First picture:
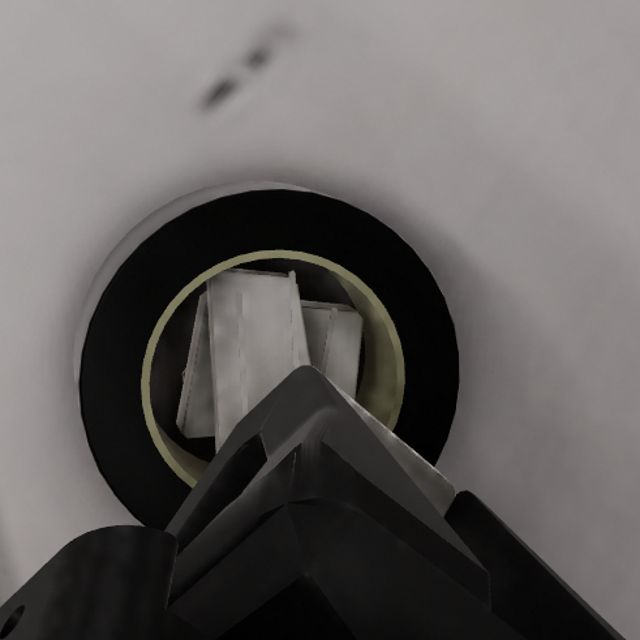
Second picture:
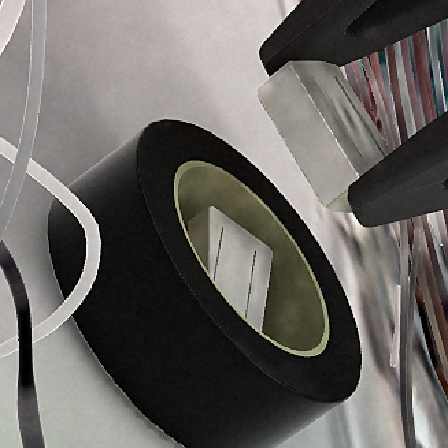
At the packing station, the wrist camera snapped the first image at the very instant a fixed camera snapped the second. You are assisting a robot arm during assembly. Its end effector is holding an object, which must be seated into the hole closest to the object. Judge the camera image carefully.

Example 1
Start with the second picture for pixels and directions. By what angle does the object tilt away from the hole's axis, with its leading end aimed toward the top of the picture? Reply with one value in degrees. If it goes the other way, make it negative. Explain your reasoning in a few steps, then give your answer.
Leading end at (312, 149)
10 mm back along its center line: (355, 114)
If it were straight, that would be at (356, 116)
The difference has a component of 2.7 px toward the top of the picture
At about 5.93 px/mm, that's 2.7 / 5.93 = 0.5 mm
Its tail end leans asin(0.5 / 10) = 3° that way, so its leading end points toward the bottom of the picture
Answer: -3

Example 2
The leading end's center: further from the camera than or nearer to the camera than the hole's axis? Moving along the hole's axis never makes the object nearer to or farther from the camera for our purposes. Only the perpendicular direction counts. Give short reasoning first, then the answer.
The second picture: leading end at (312, 149), hole at (253, 257)
The first picture: leading end at (338, 480), hole at (275, 383)
Let g be the gap along the axis, d the offset away from the second picture's camera, and s the offset downward in the second picture
s ≈ -8.9 mm
In the second picture it looks 18.8 mm out along the axis: 0.92 g + 0.39 d = 18.8
In the first picture it looks -2.5 mm across the axis (right is positive): -0.86 d - 0.51 s = -2.5
Solving: g = 17.0 mm, d = 8.2 mm
Answer: further

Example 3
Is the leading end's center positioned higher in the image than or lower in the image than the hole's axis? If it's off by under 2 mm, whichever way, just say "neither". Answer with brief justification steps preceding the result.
Leading end at (312, 149), hole at (253, 257)
Gap along the axis ≈ 17.0 mm
Pushed straight in, it lands at (237, 204)
Its miss has a component of 52.0 px toward the top of the picture
Scale that way ≈ 5.87 px/mm
Offset = 52.0 / 5.87 = 8.9 mm
Answer: higher

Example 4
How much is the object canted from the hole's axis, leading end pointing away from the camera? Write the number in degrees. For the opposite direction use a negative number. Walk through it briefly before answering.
If it were straight, the object would be seen about 69° from end-on
It's seen about 71° from end-on
Its tail end leans 71 - 69 = 2° further from the camera, so its leading end points nearer to the camera
Answer: -2
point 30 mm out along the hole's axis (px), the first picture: (316, 429)
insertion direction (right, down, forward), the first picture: [-0.23, -0.15, 0.96]
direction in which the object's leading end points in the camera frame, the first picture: [-0.26, -0.19, 0.95]
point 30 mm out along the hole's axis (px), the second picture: (388, 159)
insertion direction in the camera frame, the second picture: [-0.75, 0.56, 0.34]
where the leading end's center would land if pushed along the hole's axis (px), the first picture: (314, 451)
